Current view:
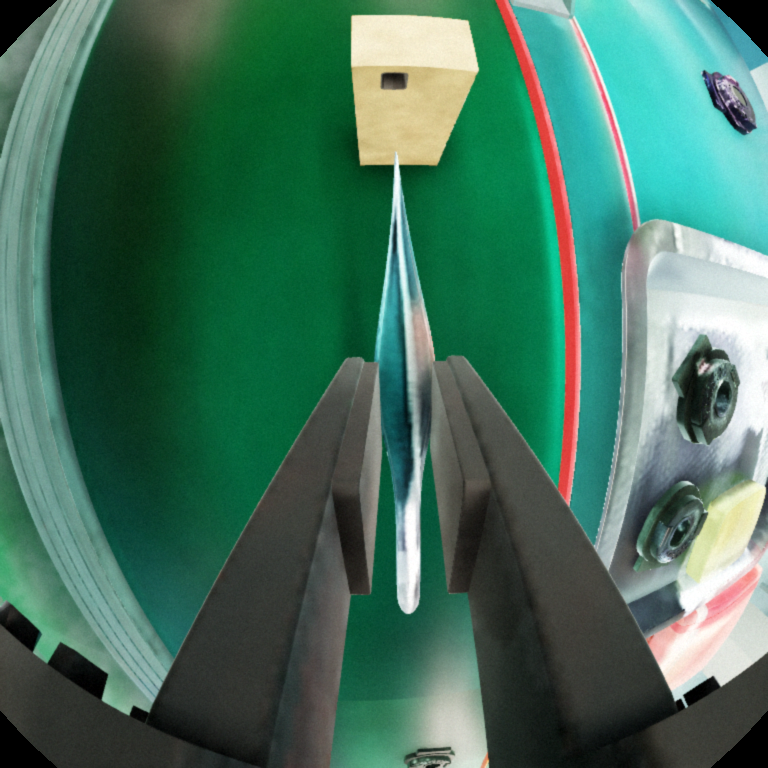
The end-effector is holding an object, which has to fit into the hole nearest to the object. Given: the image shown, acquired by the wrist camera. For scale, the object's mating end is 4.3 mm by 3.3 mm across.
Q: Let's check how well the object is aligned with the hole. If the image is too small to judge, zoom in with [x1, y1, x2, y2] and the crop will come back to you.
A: [290, 20, 570, 300]
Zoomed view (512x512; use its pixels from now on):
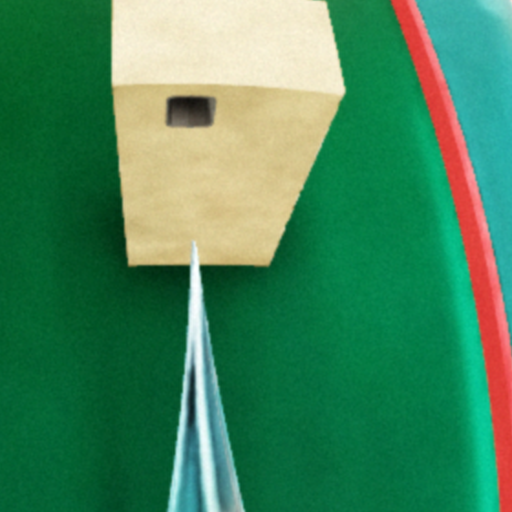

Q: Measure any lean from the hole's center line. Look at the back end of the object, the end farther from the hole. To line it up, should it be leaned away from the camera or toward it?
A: Toward it

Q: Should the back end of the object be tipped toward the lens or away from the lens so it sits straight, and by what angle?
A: Toward the lens, 2°

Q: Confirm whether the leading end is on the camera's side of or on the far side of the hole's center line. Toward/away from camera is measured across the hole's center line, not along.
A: Camera's side

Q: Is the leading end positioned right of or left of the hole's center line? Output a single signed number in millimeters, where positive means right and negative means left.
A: -0.4

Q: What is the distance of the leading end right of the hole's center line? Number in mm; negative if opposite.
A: -0.4

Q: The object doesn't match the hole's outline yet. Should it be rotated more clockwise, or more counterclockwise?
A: It should be rotated more clockwise.

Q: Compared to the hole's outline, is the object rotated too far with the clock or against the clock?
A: against

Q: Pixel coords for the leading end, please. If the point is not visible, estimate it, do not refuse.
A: (194, 245)

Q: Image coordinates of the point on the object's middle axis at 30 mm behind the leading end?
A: (205, 475)

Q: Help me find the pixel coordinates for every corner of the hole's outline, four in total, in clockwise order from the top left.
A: (168, 97), (214, 97), (210, 126), (167, 126)

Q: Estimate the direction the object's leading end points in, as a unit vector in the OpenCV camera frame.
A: [-0.04, -0.98, -0.21]

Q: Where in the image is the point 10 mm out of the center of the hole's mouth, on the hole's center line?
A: (193, 164)

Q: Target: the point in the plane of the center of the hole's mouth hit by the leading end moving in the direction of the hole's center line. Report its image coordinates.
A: (186, 105)
